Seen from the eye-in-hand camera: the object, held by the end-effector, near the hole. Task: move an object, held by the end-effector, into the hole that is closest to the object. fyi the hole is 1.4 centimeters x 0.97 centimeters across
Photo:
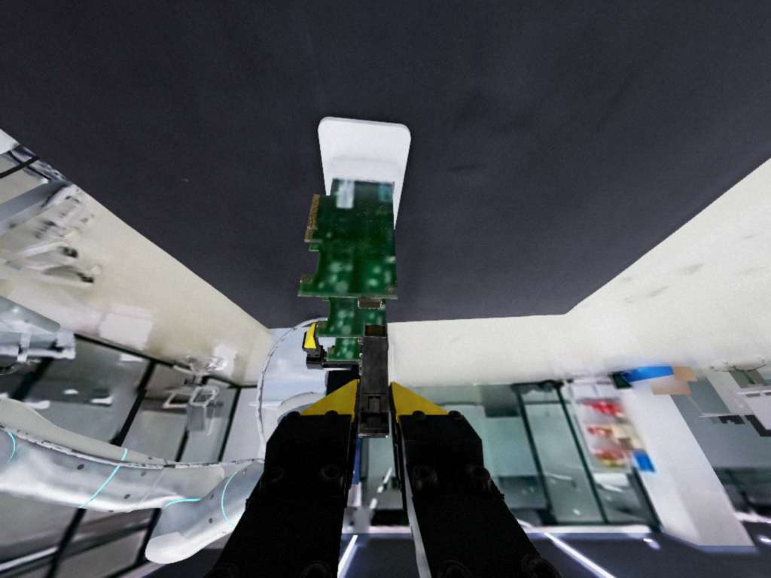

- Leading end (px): (375, 323)
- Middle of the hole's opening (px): (369, 304)
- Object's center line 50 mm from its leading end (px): (373, 419)
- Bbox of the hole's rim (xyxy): [359, 300, 381, 308]
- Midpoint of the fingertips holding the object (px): (374, 408)
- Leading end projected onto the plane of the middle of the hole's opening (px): (375, 297)
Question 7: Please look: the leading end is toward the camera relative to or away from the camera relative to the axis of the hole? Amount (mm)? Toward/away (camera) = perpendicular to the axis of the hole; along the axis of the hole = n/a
Toward, 9.9 mm
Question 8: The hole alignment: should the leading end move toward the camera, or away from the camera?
Away
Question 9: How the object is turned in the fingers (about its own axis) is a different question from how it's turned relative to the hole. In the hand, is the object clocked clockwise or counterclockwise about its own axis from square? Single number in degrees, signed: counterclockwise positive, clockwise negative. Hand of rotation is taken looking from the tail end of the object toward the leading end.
-2
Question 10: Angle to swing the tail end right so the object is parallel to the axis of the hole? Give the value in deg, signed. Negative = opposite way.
1
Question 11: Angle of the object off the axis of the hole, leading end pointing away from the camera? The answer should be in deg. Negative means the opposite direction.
6
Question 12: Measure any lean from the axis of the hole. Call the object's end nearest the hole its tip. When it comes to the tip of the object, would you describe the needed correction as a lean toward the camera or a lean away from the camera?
Toward
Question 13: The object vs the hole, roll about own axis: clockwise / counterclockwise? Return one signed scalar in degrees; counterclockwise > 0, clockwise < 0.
0
